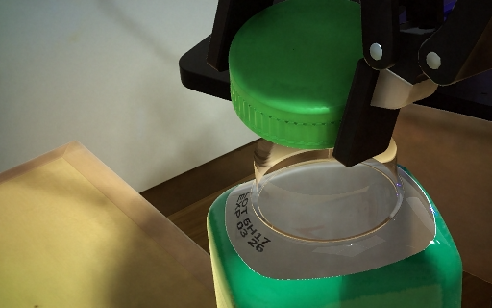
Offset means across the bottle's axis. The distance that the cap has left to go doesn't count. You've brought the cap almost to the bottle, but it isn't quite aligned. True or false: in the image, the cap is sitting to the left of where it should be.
True
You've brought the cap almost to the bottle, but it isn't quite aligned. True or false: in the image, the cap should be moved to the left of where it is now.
False
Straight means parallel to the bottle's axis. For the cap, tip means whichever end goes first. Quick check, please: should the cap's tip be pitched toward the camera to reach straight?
Yes
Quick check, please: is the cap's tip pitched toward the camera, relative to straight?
No
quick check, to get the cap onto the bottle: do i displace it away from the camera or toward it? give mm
toward the camera, 1 mm
